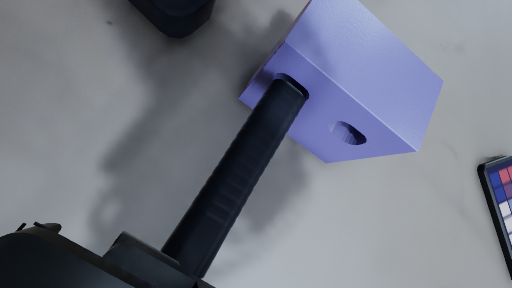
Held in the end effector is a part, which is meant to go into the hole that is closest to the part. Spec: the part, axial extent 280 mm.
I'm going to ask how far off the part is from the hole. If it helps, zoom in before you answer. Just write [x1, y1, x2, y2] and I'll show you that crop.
[190, 50, 370, 230]
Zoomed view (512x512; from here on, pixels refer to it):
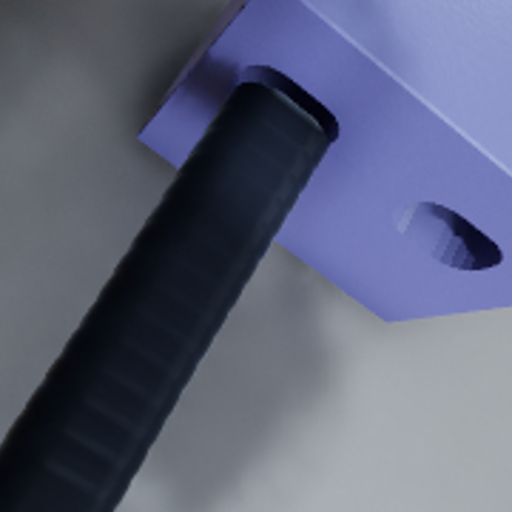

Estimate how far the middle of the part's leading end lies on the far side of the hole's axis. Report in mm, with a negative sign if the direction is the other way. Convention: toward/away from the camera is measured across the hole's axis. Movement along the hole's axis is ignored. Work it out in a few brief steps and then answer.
Leading end at (279, 118), hole at (283, 110)
Gap along the axis ≈ 0.6 mm
Pushed straight in, it lands at (280, 116)
Its miss has a component of 7.6 px away from the camera
Scale that way ≈ 2.16 px/mm
Offset = 7.6 / 2.16 = 3.5 mm
Answer: +3.5

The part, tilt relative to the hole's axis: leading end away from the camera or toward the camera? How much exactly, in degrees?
Away, 1°
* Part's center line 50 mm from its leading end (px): (183, 274)
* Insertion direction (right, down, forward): [0.50, -0.81, 0.31]
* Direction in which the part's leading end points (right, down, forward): [0.50, -0.80, 0.33]
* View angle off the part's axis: 57°
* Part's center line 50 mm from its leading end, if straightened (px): (183, 275)
